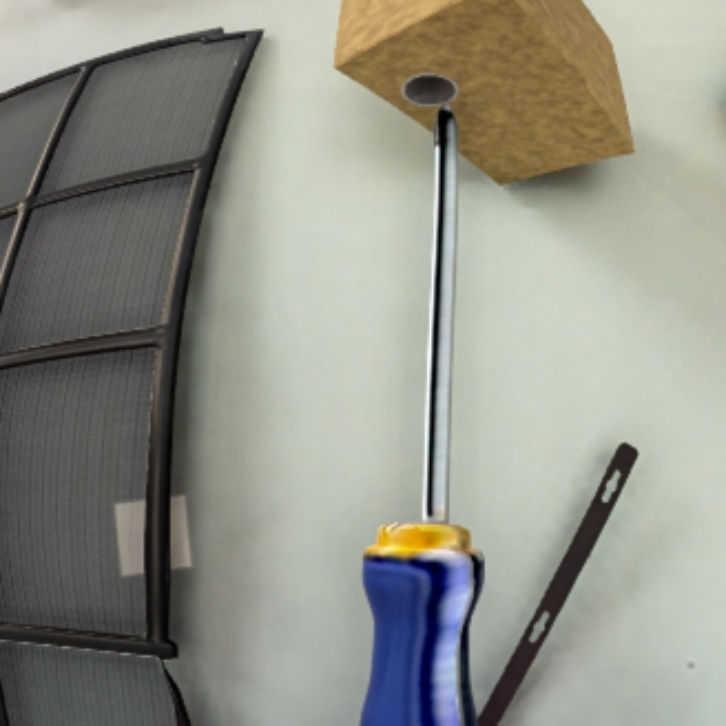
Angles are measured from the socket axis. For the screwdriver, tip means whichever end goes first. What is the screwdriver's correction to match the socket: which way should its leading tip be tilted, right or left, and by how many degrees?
Left, 2 degrees

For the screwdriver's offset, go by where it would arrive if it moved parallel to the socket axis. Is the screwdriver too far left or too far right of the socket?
right

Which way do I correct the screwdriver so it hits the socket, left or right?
left

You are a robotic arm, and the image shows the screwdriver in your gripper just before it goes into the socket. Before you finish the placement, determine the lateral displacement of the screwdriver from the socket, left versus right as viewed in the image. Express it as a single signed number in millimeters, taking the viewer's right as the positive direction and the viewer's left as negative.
+3 mm

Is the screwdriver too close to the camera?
No.

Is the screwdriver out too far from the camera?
Yes

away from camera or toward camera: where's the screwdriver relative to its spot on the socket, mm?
away from camera, 6 mm
